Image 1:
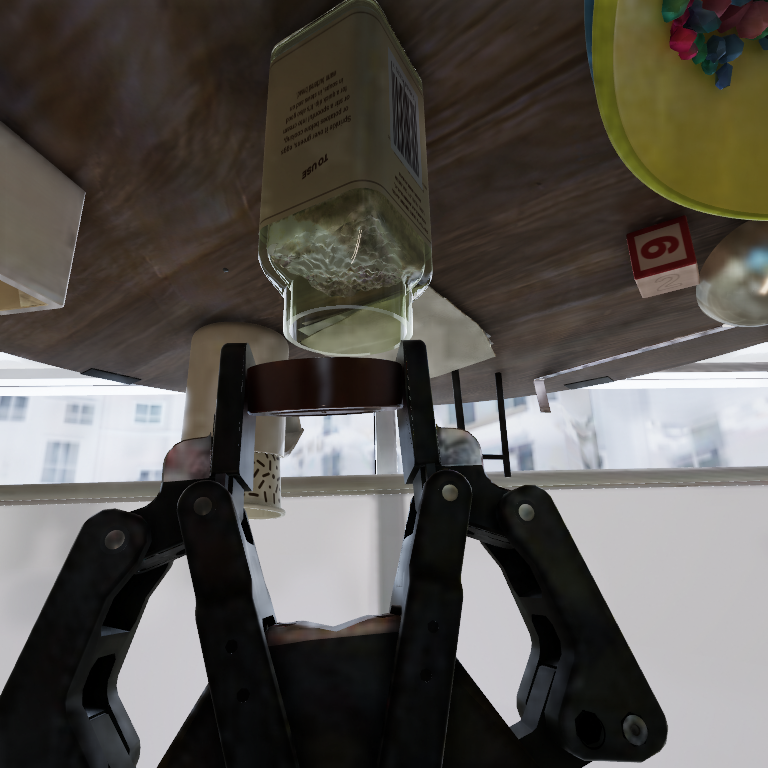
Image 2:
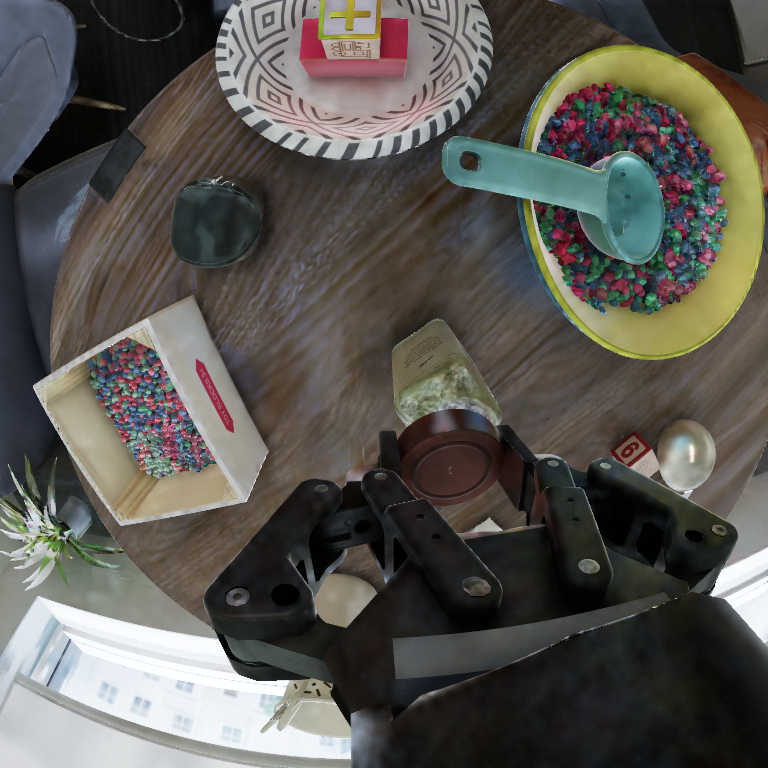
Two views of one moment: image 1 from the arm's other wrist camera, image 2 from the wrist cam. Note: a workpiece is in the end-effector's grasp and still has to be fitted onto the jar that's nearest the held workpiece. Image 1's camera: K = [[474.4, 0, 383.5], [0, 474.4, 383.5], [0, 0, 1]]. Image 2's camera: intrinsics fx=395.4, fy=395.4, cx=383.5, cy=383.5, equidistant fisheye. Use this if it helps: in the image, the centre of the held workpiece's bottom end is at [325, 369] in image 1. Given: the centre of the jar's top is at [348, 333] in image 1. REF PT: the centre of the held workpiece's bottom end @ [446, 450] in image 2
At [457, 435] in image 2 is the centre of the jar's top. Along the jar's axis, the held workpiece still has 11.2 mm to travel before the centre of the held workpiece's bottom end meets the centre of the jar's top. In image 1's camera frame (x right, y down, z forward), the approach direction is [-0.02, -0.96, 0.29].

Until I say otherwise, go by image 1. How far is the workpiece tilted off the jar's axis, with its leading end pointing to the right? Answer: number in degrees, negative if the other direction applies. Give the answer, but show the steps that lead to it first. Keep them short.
Leading end at [325, 369]
10 mm back along its center line: [326, 403]
If it were straight, that would be at [325, 402]
The difference has a component of 1.6 px to the right
At about 3.51 px/mm, that's 1.6 / 3.51 = 0.5 mm
Its rear end leans asin(0.5 / 10) = 3° that way, so its leading end points to the left
So: -3
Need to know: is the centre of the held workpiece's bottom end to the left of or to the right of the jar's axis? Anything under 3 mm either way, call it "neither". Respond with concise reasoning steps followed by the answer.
Leading end at [325, 369], jar at [348, 333]
Gap along the axis ≈ 11.2 mm
Pushed straight on, it lands at [326, 333]
Its miss has a component of 22.6 px to the left
Scale that way ≈ 3.37 px/mm
Offset = 22.6 / 3.37 = 6.7 mm
So: left
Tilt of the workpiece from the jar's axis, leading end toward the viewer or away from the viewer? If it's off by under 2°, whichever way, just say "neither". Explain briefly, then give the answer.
Leading end at [325, 369]
10 mm back along its center line: [326, 403]
If it were straight, that would be at [325, 402]
The difference has a component of 1.7 px away from the viewer
At about 0.87 px/mm, that's 1.7 / 0.87 = 2.0 mm
Its rear end leans asin(2.0 / 10) = 12° that way, so its leading end points toward the viewer
So: toward
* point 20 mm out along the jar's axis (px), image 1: [348, 398]
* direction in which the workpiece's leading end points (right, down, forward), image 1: [-0.05, -0.99, 0.10]
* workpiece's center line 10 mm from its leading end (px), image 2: [450, 467]
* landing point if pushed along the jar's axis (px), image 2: [442, 436]
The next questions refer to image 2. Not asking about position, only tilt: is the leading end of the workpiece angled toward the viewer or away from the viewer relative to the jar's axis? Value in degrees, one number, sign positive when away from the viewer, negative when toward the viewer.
-11
